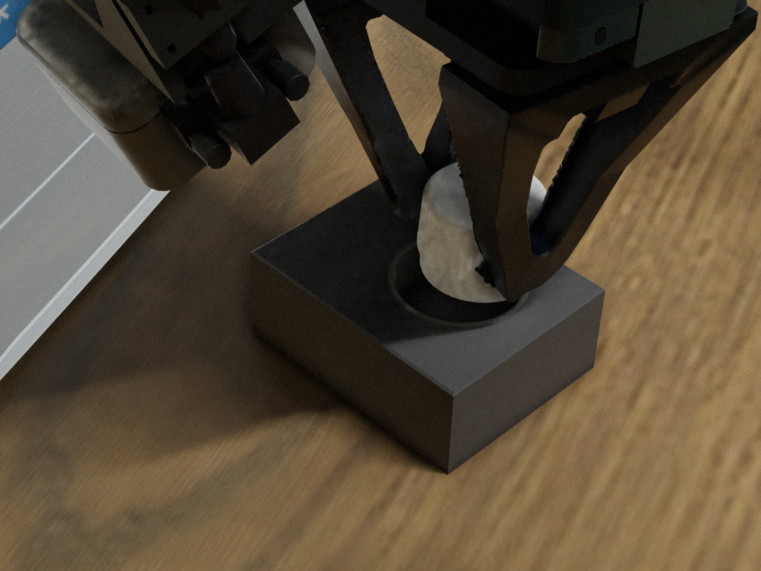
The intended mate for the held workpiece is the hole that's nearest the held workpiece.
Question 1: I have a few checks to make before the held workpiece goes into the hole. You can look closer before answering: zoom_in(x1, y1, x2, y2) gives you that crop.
zoom_in(300, 70, 640, 410)
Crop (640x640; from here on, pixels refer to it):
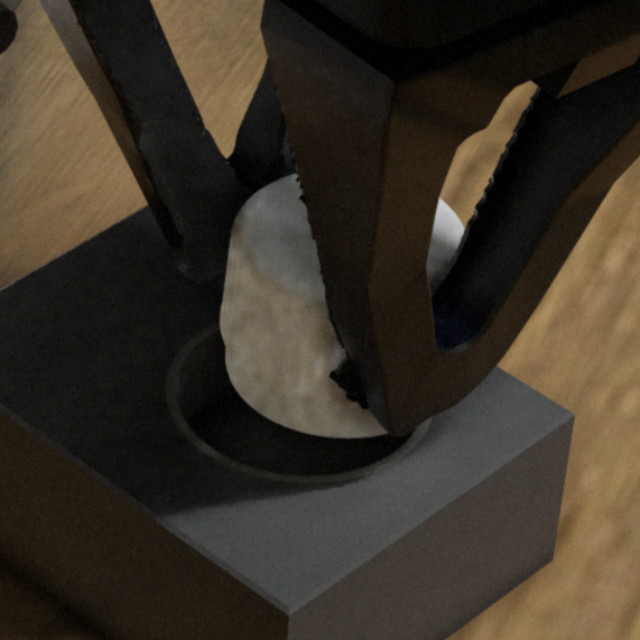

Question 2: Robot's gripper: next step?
Shift the held workpiece 5 mm to the left and 3 mm toward the viewer. Then slide it straight in.
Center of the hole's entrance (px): x=300, y=392
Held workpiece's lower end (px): x=339, y=365
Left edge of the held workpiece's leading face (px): x=225, y=356
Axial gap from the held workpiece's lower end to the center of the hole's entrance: 2 mm
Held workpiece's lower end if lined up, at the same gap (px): x=301, y=378
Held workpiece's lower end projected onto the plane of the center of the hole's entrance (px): x=337, y=379
